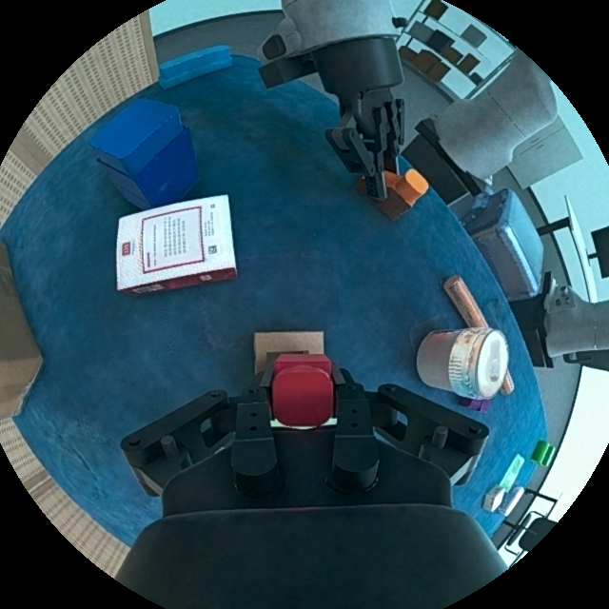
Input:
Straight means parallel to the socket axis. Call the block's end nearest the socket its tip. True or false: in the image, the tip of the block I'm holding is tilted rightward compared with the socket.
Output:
True
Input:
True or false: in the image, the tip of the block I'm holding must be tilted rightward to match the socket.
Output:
False
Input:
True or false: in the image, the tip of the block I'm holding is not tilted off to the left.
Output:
True
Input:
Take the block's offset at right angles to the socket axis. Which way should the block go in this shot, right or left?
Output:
It should go left.
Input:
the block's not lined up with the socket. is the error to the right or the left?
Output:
to the right
